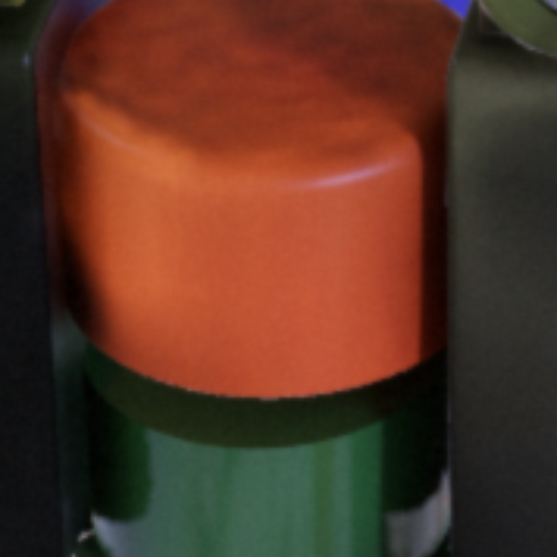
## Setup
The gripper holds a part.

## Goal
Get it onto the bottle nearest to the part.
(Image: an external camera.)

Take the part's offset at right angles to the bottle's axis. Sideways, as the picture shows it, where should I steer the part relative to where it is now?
Further left
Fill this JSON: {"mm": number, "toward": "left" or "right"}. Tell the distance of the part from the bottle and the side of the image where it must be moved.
{"mm": 1, "toward": "left"}
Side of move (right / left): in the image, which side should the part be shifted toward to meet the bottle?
Left
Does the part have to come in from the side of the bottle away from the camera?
No
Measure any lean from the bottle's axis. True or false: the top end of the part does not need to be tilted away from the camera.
True
